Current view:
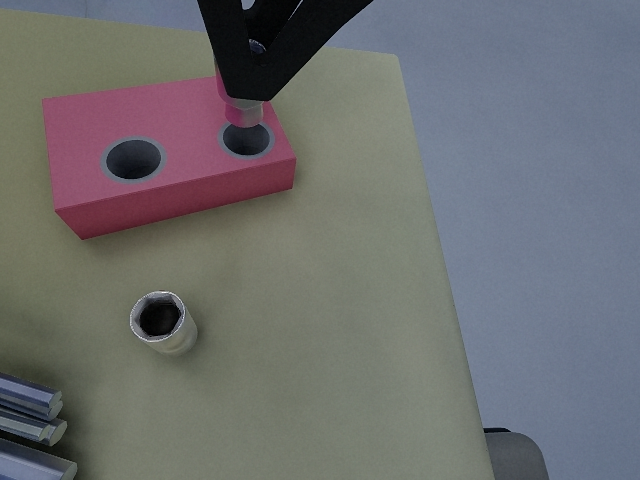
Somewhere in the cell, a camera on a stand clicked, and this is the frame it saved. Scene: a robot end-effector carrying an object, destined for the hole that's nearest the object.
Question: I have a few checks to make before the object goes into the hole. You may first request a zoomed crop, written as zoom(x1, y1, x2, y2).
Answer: zoom(190, 70, 290, 170)
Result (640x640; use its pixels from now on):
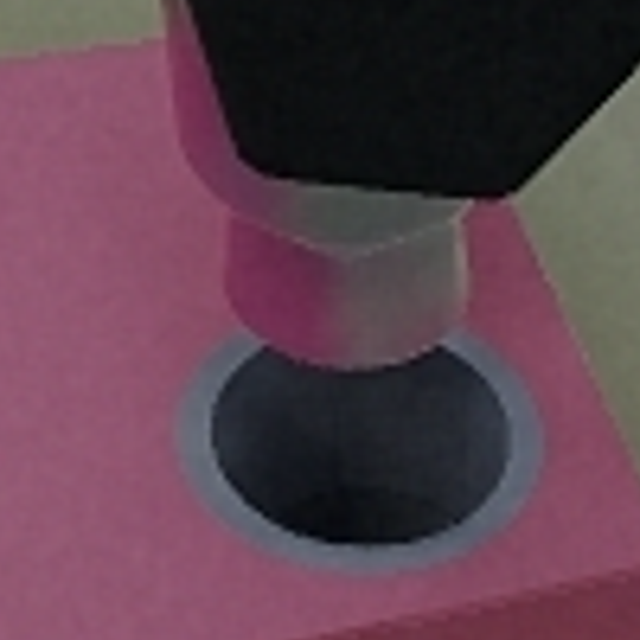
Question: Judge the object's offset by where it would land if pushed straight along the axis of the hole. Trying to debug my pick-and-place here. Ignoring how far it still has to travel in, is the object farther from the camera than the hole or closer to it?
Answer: Farther
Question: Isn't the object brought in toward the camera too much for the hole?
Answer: No
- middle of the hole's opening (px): x=362, y=432
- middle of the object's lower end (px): x=346, y=281
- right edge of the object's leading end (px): x=469, y=284
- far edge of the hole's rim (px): x=357, y=324
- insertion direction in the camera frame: [-0.15, 0.46, 0.87]
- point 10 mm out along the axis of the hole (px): x=357, y=308
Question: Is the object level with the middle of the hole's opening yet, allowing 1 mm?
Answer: no
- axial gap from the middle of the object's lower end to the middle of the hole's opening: 0.83 cm
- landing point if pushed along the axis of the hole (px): x=351, y=384
